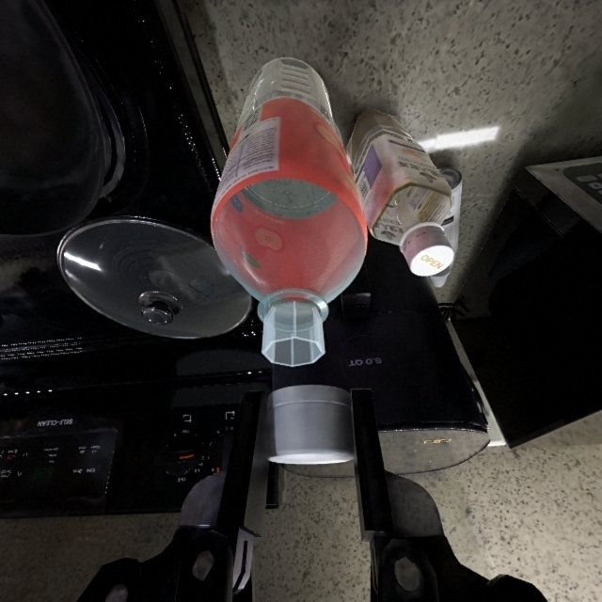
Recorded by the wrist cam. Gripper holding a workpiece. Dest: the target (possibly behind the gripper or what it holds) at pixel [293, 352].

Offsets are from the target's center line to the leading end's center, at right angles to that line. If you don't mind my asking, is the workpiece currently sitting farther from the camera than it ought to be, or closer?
farther

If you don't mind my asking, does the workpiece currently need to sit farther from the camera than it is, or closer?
closer

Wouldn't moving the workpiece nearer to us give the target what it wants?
Yes

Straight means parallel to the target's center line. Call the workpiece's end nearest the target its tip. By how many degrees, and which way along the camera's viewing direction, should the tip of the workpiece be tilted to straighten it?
2° away from the camera

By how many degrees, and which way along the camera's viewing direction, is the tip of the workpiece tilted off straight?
2° toward the camera

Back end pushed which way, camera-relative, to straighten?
Toward the camera.

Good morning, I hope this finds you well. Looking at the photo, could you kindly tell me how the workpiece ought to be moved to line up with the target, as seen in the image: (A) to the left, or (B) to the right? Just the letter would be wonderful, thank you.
A
